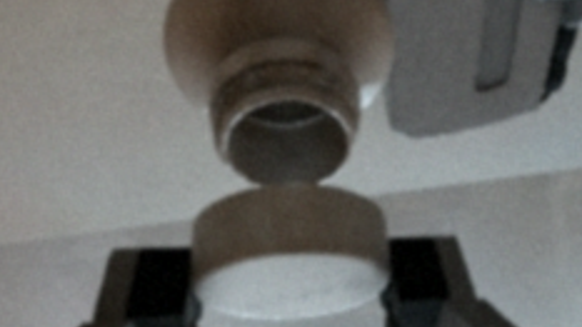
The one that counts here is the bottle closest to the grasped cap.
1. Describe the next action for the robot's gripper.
Swing the grasped cap's tail end 12 degrees towards the camera, pivoting on its leading end. Shift the grasped cap 6.5 mm away from the camera. Then guide it straight on.
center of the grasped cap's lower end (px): (291, 229)
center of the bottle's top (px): (288, 148)
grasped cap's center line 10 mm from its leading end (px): (293, 275)
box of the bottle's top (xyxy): [219, 95, 355, 192]
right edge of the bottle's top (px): (355, 144)
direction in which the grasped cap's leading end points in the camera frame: [-0.10, -0.86, 0.50]
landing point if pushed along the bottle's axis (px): (286, 128)
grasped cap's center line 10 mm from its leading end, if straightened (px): (294, 270)
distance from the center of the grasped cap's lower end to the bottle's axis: 6.5 mm
